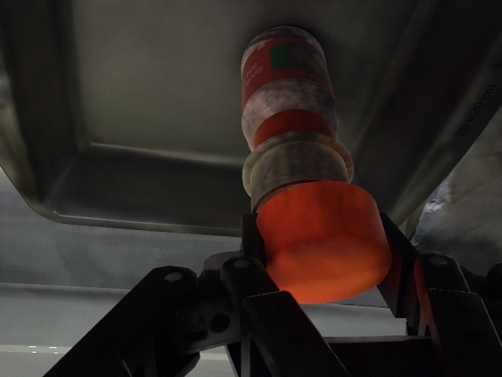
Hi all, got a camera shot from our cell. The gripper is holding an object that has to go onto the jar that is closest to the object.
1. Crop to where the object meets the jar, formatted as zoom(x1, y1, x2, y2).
zoom(240, 60, 500, 320)
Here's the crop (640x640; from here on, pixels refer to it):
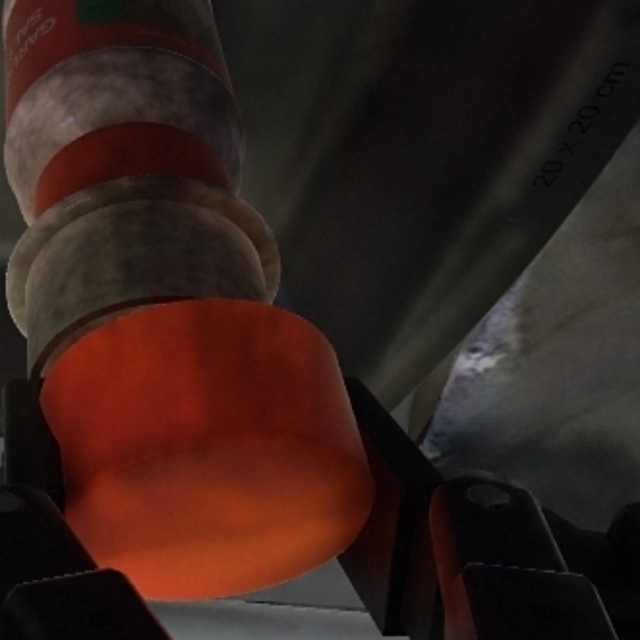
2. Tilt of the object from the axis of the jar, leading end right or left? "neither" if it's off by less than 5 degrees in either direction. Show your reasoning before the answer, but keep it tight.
Leading end at [187, 393]
20 mm back along its center line: [209, 514]
If it were straight, that would be at [207, 507]
The difference has a component of 1.3 px right
At about 7.53 px/mm, that's 1.3 / 7.53 = 0.2 mm
Its rear end leans asin(0.2 / 20) = 1° that way, so its leading end points left
Final answer: neither
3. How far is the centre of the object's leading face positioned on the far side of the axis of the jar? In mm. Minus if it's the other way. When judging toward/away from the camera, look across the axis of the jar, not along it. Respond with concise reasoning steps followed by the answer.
Leading end at [187, 393], jar at [156, 388]
Gap along the axis ≈ 3.4 mm
Pushed straight on, it lands at [183, 376]
Its miss has a component of 7.7 px toward the camera
Scale that way ≈ 4.41 px/mm
Offset = 7.7 / 4.41 = 1.7 mm
Final answer: -1.7
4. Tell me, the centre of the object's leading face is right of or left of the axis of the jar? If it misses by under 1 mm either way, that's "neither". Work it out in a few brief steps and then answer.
Leading end at [187, 393], jar at [156, 388]
Gap along the axis ≈ 3.4 mm
Pushed straight on, it lands at [183, 376]
Its miss has a component of 28.7 px right
Scale that way ≈ 6.75 px/mm
Offset = 28.7 / 6.75 = 4.3 mm
Final answer: Right
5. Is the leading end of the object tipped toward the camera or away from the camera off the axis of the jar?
Toward
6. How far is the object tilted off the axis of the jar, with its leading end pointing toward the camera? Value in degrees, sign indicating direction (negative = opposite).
6
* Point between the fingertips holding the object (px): [176, 432]
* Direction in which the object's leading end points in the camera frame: [-0.06, -0.77, 0.64]
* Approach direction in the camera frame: [-0.03, -0.70, 0.71]
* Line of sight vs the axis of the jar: 49 degrees
